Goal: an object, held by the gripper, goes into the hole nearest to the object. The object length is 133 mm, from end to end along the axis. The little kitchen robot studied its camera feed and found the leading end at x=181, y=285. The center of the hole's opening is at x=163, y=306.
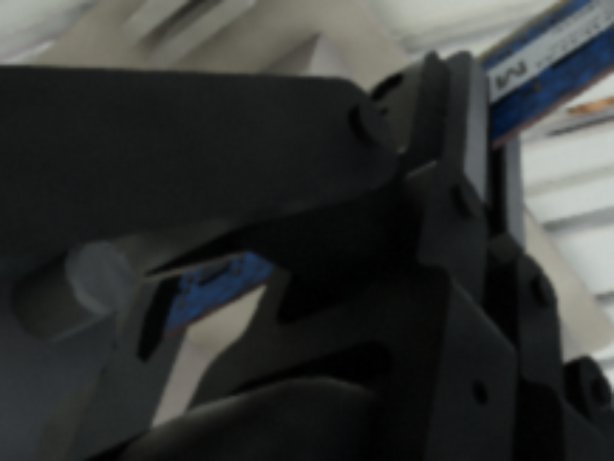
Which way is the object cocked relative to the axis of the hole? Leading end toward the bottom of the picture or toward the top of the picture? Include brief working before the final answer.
Leading end at x=181, y=285
50 mm back along its center line: x=372, y=170
If it were straight, that would be at x=374, y=187
The difference has a component of 16.6 px toward the top of the picture
At about 5.61 px/mm, that's 16.6 / 5.61 = 3.0 mm
Its back end leans asin(3.0 / 50) = 3° that way, so its leading end points toward the bottom of the picture
Answer: Down
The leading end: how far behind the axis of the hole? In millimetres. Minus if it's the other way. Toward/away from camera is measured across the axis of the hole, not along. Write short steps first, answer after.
Leading end at x=181, y=285, hole at x=163, y=306
Gap along the axis ≈ 19.9 mm
Pushed straight in, it lands at x=123, y=313
Its miss has a component of 38.0 px toward the viewer
Scale that way ≈ 2.97 px/mm
Offset = 38.0 / 2.97 = 12.8 mm
Answer: -12.8
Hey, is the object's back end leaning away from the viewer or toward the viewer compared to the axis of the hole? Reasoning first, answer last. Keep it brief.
Leading end at x=181, y=285
50 mm back along its center line: x=372, y=170
If it were straight, that would be at x=374, y=187
The difference has a component of 6.9 px away from the viewer
At about 2.32 px/mm, that's 6.9 / 2.32 = 3.0 mm
Its back end leans asin(3.0 / 50) = 3° that way, so its leading end points toward the viewer
Answer: Away
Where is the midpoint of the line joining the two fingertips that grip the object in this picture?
x=442, y=126
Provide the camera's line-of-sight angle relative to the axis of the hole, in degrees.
46°
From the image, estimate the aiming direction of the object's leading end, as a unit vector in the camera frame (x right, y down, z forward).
[-0.77, 0.54, 0.34]
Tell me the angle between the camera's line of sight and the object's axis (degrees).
52°
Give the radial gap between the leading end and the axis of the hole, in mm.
13.0 mm
